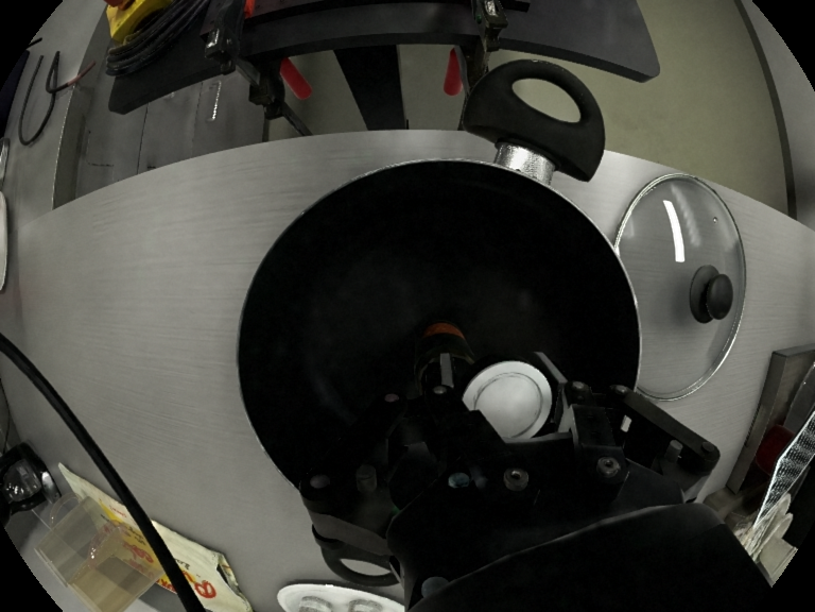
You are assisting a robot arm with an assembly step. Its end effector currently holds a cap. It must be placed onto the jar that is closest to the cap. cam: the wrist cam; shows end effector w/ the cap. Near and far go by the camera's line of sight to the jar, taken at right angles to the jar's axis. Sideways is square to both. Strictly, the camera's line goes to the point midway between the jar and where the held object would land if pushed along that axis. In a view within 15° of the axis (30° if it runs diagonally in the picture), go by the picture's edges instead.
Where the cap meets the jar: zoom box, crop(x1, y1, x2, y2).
crop(370, 260, 580, 470)
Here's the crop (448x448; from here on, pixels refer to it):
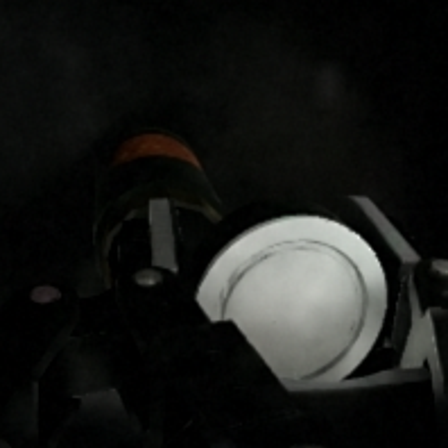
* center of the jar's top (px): (168, 264)
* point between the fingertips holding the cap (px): (253, 228)
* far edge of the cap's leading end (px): (300, 361)
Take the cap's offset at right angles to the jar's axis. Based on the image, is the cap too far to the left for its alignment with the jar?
No
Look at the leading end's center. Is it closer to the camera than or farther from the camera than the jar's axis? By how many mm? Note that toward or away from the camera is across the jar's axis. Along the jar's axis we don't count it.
1 mm closer
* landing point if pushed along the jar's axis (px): (243, 229)
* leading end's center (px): (275, 287)
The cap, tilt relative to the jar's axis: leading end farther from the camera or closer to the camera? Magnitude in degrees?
3° farther
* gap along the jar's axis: 36 mm
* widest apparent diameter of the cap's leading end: 185 px
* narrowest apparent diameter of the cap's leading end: 163 px
